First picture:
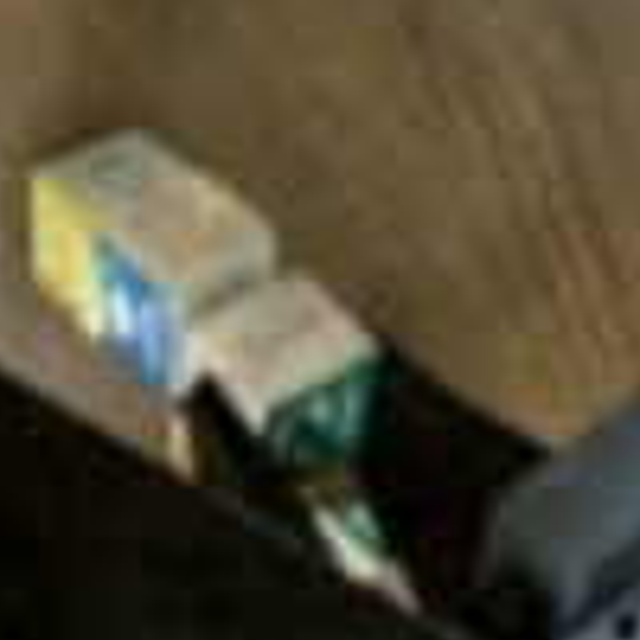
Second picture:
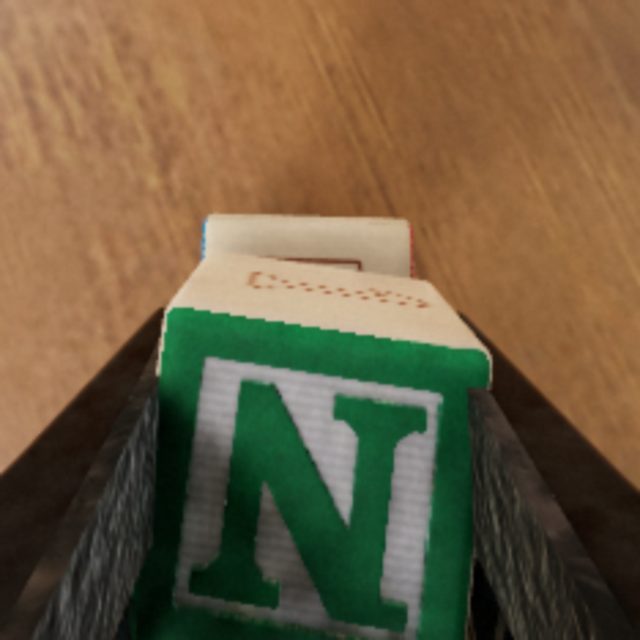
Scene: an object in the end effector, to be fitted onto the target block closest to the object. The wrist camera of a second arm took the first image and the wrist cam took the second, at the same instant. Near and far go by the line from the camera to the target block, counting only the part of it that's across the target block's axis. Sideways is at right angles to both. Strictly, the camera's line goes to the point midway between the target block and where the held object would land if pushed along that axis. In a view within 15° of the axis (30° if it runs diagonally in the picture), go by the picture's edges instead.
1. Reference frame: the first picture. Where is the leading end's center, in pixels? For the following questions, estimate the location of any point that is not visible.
[236, 349]

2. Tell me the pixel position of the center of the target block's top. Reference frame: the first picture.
[223, 317]

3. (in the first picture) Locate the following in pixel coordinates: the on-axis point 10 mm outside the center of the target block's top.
[249, 340]

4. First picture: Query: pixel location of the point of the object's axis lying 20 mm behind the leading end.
[288, 405]

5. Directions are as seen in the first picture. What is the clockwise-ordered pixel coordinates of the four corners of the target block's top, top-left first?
[159, 296], [276, 226], [283, 336], [169, 405]

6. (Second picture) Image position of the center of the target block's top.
[305, 328]

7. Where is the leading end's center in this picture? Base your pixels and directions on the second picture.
[305, 381]

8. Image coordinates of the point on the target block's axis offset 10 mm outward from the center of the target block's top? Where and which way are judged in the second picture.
[306, 340]

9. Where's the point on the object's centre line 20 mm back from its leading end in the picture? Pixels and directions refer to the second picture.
[306, 449]

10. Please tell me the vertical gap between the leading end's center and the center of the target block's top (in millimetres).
4.6

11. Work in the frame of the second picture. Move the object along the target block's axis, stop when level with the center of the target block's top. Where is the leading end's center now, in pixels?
[305, 374]

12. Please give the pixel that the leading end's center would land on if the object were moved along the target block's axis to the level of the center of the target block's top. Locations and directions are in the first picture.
[225, 338]

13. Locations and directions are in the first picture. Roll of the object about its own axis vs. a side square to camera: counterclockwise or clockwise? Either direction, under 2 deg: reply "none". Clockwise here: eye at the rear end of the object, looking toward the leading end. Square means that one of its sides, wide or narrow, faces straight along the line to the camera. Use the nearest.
Clockwise

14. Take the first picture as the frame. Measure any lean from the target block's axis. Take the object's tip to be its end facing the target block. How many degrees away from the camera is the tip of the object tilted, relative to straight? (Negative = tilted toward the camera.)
-6°

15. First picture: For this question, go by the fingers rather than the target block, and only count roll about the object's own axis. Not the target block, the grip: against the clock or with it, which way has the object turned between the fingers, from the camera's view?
with

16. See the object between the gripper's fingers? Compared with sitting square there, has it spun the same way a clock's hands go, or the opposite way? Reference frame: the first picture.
It has spun the same way as a clock's hands, by 7°.

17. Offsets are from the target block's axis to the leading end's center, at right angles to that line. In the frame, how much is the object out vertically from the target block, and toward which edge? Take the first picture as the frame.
2.9 mm, toward the bottom edge

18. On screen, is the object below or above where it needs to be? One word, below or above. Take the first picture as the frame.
below

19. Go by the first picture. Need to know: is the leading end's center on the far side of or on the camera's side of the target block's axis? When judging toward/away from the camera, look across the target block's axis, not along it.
Far side

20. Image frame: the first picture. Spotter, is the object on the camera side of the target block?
No

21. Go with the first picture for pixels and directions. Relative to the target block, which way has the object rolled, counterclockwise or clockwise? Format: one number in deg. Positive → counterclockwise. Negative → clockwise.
-6

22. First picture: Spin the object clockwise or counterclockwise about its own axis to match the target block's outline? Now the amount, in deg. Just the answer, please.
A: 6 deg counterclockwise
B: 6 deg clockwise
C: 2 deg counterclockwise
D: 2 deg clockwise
A

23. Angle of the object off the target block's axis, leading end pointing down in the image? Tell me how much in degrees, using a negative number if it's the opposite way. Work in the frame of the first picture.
-3

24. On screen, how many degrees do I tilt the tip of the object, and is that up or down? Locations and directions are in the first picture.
3°, down

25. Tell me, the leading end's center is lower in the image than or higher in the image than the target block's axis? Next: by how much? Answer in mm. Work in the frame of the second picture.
5.8 mm lower

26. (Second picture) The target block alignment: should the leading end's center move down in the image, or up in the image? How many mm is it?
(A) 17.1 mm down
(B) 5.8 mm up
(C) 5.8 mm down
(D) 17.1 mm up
B
